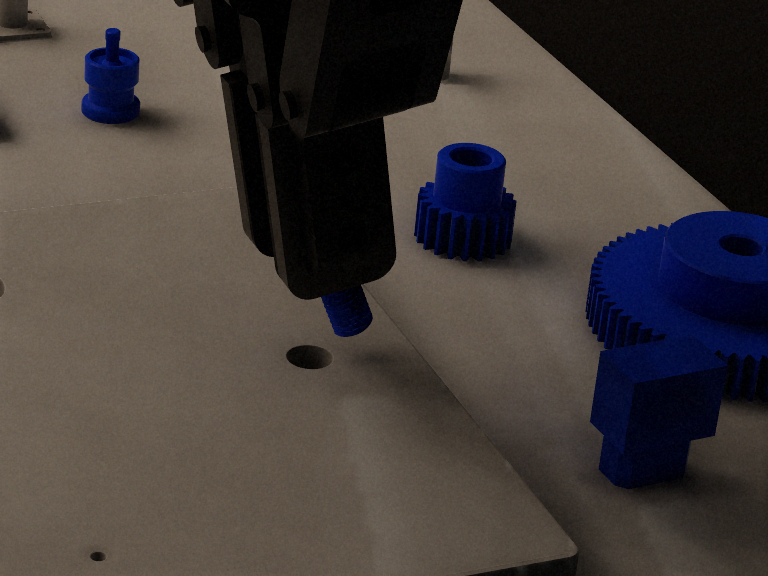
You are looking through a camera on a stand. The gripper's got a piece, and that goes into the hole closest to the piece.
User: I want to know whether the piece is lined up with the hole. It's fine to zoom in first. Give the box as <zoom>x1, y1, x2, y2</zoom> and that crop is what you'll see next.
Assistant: <zoom>280, 200, 490, 410</zoom>
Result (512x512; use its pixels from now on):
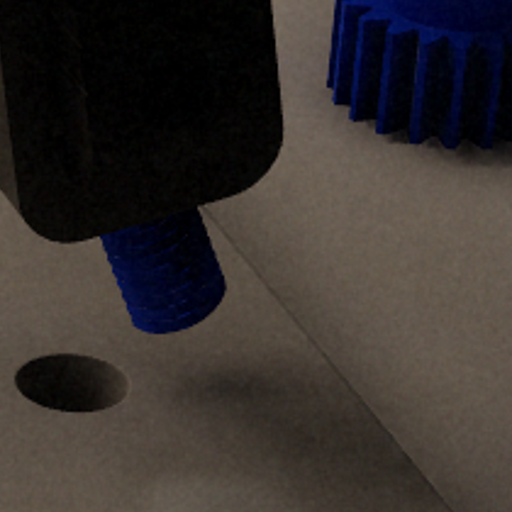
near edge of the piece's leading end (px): (179, 332)
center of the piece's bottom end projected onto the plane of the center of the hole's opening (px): (173, 367)
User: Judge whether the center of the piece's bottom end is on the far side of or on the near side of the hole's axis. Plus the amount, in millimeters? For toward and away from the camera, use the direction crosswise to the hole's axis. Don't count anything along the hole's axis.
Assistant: 3.6 mm to the far side
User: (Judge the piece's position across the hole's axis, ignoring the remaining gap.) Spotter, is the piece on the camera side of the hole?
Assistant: No
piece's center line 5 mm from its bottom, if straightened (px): (183, 247)
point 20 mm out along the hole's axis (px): (90, 163)
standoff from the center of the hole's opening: 6.1 mm
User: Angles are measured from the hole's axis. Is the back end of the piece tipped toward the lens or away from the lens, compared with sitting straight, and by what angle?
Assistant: Toward the lens, 8°
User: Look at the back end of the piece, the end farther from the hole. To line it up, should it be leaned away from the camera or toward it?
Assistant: Away
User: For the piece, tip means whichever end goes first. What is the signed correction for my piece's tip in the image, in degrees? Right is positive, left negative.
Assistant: -21°
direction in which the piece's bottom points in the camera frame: [0.28, 0.78, 0.56]
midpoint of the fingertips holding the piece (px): (89, 61)
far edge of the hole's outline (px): (75, 353)
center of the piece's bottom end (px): (178, 302)
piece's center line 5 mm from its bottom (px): (160, 254)
